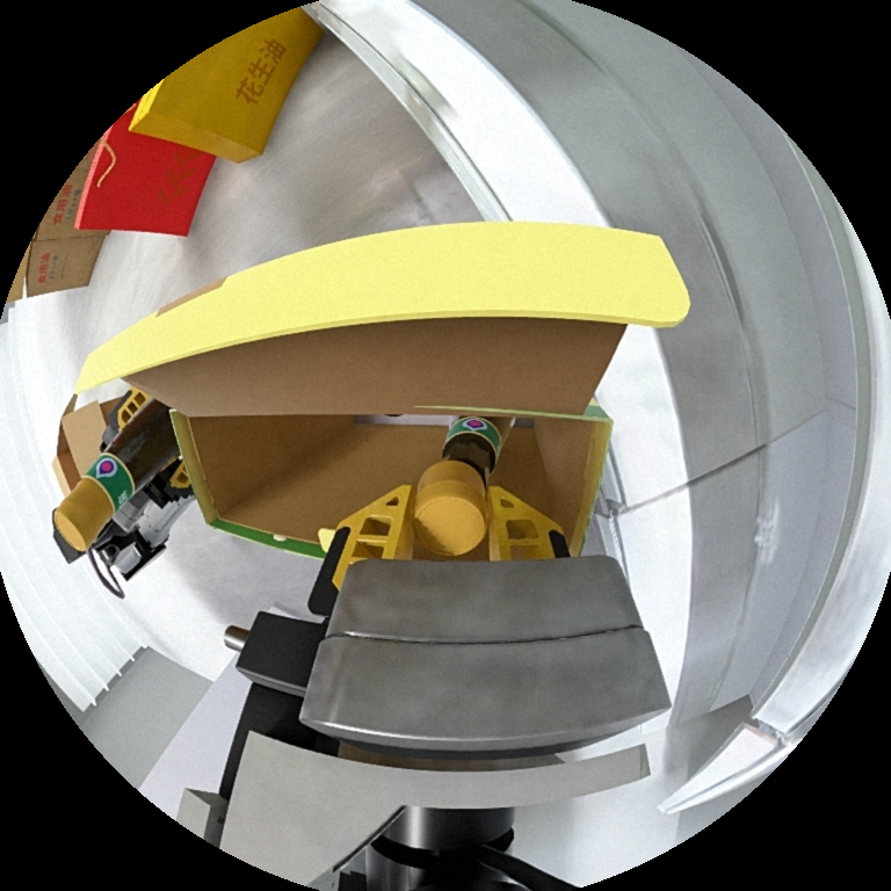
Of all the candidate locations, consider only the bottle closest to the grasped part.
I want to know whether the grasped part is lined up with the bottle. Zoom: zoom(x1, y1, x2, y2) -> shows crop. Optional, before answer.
zoom(370, 430, 490, 550)
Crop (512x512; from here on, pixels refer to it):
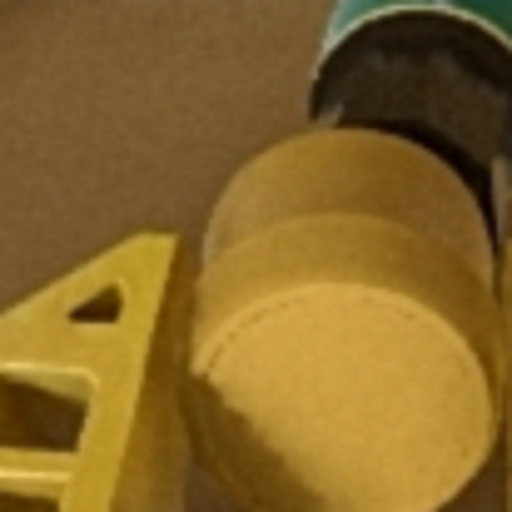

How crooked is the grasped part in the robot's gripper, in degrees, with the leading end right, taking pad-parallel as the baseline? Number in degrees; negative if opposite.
-0.1

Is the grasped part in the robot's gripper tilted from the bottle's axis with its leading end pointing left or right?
Left

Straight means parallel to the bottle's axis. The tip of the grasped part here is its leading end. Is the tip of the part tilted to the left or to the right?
The tip is tilted to the left.

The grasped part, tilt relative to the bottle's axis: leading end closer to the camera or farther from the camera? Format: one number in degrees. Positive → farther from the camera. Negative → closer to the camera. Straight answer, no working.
4.9
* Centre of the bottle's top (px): (391, 216)
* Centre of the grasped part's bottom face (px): (347, 259)
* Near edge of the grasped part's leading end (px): (389, 132)
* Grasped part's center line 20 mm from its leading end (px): (341, 345)
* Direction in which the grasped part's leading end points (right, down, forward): [0.05, -0.32, 0.95]
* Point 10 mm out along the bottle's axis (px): (379, 254)
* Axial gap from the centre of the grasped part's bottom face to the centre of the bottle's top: 12.6 mm
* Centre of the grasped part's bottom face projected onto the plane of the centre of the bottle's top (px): (365, 211)
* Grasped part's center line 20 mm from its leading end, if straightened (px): (313, 350)
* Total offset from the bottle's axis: 3.4 mm
